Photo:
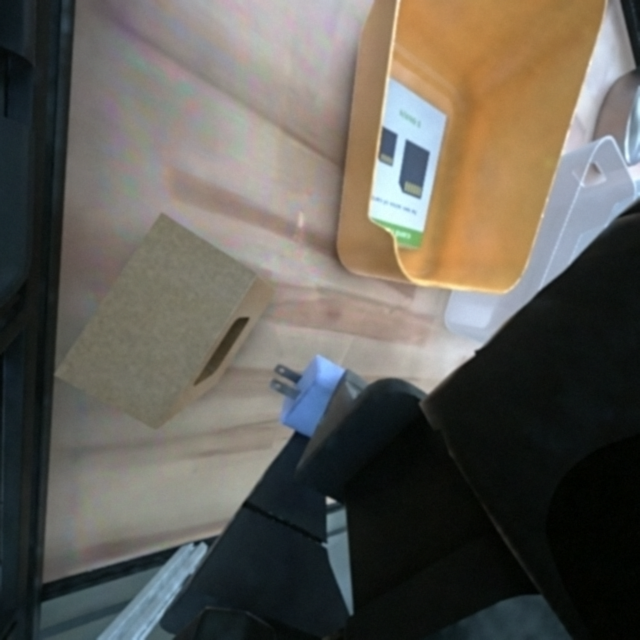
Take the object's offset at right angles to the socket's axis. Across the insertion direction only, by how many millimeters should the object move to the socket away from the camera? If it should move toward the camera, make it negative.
+3 mm
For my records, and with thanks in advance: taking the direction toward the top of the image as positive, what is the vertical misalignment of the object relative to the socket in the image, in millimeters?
+2 mm
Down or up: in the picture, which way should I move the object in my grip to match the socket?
down
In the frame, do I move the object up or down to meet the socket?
down
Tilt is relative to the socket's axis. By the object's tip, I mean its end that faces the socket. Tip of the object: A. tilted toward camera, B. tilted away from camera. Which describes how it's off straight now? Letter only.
A
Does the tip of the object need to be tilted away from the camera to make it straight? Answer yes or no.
yes
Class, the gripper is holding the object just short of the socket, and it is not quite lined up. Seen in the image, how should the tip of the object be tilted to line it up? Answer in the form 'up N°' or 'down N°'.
up 3°
